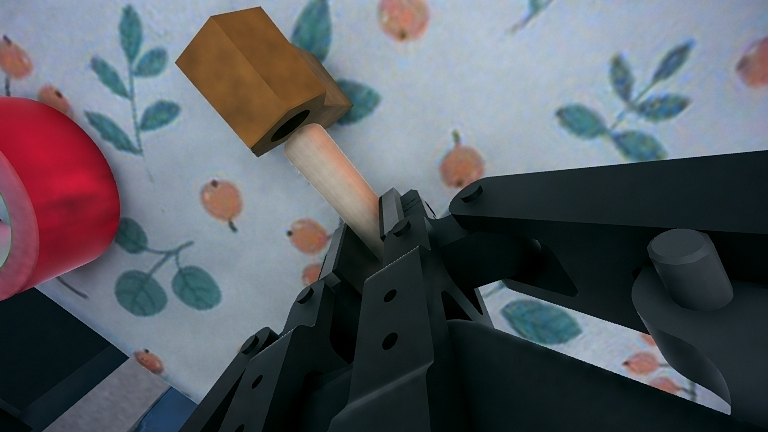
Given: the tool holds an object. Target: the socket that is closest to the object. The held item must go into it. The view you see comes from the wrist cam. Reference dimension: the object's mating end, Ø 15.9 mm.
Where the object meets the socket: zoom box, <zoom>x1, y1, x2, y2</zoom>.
<zoom>220, 70, 380, 230</zoom>
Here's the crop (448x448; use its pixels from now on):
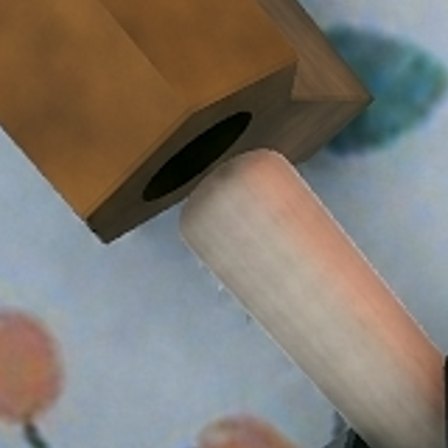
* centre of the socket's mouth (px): (197, 157)
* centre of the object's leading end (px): (211, 173)
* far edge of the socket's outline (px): (206, 168)
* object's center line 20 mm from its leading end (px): (321, 301)
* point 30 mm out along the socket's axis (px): (357, 348)
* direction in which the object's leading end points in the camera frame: [-0.61, -0.73, -0.30]
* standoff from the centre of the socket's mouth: 2.8 mm
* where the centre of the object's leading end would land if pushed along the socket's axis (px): (195, 154)
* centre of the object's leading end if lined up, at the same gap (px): (213, 175)
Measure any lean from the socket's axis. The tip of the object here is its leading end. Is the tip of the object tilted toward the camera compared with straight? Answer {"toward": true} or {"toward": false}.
{"toward": true}
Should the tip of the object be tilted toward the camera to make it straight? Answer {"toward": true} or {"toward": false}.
{"toward": false}
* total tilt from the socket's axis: 7.5°
